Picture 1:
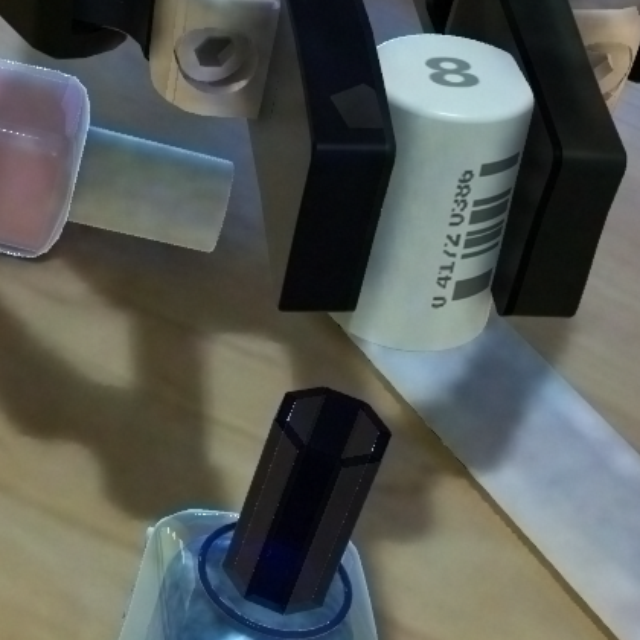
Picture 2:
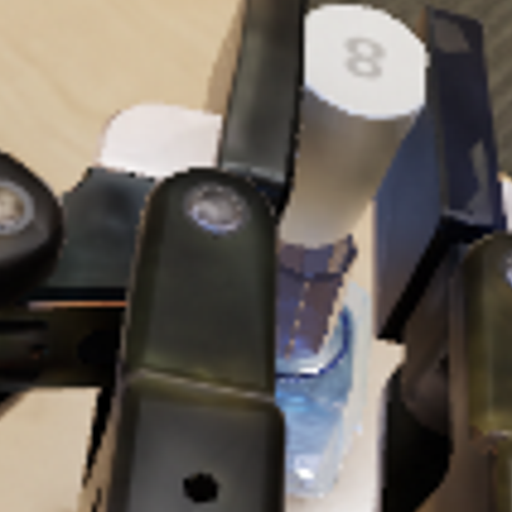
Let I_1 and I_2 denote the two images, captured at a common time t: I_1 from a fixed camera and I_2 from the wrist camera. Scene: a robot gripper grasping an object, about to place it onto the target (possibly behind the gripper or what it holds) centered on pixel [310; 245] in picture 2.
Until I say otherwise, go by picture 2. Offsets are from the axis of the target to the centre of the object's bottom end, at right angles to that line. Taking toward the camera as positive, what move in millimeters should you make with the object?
-2.7 mm

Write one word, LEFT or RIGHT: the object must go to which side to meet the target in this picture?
RIGHT

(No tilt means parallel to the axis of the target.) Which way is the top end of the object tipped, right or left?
It's tipped right.
